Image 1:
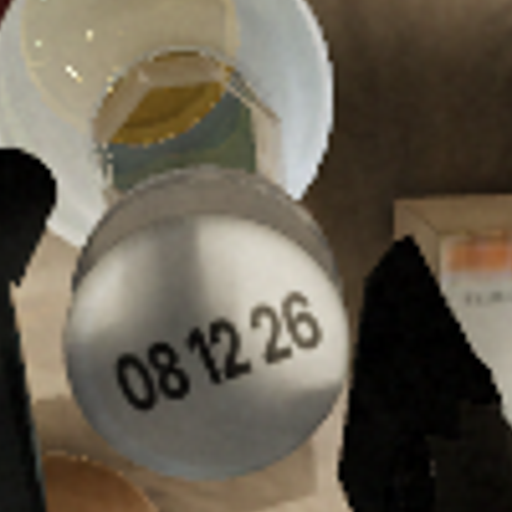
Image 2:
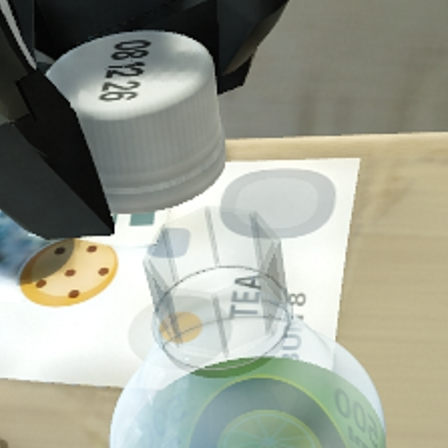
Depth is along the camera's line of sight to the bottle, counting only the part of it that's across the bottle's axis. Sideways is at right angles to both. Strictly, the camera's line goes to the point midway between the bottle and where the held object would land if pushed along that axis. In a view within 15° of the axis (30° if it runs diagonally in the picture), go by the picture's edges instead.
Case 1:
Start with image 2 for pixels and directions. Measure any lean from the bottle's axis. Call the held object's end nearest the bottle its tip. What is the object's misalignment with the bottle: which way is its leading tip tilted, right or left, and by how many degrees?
Left, 4 degrees
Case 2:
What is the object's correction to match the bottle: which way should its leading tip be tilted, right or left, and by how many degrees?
Right, 4 degrees
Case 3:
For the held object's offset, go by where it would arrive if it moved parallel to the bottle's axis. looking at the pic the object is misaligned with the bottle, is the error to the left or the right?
to the left
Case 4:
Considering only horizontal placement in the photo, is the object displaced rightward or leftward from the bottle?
It's displaced leftward.
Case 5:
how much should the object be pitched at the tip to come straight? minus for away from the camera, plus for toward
-5°
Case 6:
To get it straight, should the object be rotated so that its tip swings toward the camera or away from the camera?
Away from the camera
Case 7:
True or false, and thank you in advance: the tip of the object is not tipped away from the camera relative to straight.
True
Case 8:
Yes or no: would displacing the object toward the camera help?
Yes
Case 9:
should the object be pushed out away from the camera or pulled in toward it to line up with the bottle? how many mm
pulled in toward the camera, 6.9 mm
